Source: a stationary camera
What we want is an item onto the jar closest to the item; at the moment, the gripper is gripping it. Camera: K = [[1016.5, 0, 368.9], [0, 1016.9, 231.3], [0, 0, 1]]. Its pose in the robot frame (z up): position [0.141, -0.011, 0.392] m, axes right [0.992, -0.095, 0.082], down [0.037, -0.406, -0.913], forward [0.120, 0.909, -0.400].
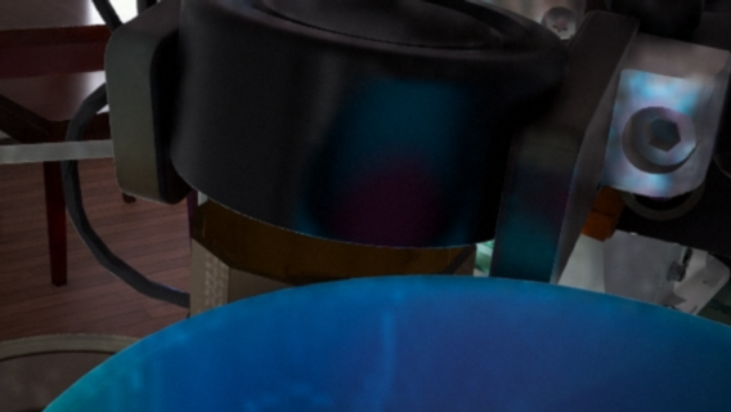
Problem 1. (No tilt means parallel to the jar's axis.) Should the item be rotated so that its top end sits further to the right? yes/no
no
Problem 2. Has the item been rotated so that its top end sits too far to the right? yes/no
yes
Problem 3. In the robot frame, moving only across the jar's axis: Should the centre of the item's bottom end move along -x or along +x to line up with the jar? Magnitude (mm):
-x, 1 mm
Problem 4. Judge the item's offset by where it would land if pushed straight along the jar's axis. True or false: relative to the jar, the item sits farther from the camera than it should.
False
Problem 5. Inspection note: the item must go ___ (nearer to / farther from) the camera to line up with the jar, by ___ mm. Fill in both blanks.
Farther from, 9 mm
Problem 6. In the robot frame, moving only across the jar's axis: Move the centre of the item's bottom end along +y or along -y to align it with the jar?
+y
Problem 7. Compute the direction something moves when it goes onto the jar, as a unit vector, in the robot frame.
[0.00, 0.00, -1.00]
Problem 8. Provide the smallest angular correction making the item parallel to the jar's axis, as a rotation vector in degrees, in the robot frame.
[0, -4, 0]
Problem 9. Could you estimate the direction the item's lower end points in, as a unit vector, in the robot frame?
[-0.07, 0.01, -1.00]
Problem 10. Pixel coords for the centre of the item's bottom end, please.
x=354, y=170
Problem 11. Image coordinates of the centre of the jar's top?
x=335, y=226
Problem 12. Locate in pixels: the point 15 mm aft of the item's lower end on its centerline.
x=374, y=48
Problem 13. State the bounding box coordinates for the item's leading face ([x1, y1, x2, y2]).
[170, 111, 534, 249]
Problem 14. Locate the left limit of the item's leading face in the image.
x=172, y=143
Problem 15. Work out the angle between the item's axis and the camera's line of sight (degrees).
70 deg
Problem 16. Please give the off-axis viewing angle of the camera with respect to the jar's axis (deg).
67 deg
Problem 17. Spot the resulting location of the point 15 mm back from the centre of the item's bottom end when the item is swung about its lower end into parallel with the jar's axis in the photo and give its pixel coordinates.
x=364, y=47
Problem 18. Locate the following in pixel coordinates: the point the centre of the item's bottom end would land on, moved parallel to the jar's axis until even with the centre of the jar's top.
x=347, y=255
